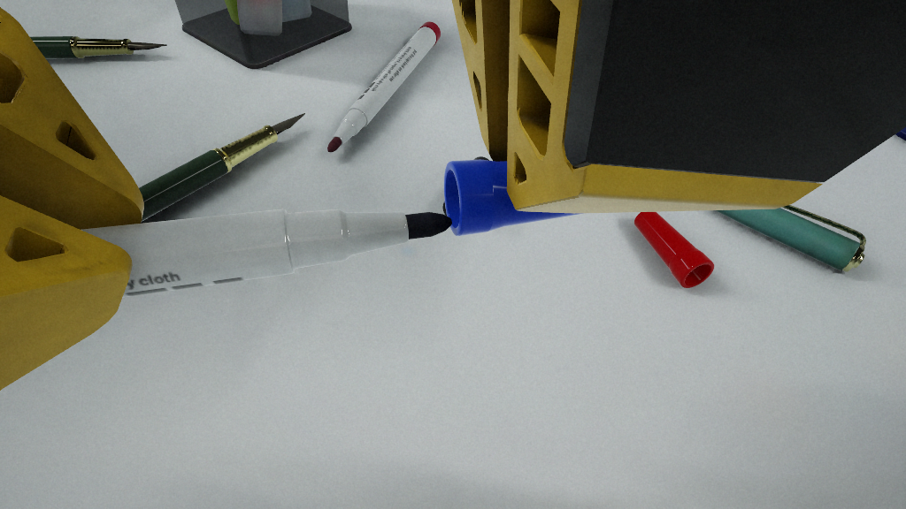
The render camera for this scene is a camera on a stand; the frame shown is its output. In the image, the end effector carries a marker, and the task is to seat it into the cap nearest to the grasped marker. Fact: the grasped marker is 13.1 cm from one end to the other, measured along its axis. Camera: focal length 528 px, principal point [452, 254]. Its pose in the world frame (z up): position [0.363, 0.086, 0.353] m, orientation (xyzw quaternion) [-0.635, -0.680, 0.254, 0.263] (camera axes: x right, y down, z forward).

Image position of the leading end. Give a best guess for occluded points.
[451, 221]

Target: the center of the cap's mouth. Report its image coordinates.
[451, 199]

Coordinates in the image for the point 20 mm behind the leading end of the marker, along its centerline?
[342, 234]

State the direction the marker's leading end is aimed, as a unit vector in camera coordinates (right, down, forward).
[0.97, -0.13, 0.20]

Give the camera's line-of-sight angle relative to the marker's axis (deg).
78

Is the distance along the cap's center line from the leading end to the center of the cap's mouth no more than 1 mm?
Yes

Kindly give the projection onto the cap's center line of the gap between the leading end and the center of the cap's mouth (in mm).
0

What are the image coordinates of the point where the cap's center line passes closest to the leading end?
[449, 199]

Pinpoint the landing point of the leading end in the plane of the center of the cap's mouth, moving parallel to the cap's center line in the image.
[454, 221]

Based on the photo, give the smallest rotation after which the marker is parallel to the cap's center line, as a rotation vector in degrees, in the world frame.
[-1, 0, 0]

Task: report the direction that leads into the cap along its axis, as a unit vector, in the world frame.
[-0.29, 0.96, -0.04]

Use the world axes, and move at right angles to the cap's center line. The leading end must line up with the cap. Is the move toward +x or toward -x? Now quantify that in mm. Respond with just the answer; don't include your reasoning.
3 mm -x

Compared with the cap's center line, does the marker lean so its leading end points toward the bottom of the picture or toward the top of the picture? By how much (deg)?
1° up

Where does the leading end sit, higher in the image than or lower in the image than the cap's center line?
Lower

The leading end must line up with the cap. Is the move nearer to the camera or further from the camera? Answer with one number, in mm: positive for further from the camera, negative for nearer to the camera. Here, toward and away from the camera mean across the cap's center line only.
0

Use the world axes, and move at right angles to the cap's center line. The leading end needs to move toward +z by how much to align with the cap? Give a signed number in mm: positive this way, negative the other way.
3

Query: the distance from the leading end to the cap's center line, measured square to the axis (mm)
4
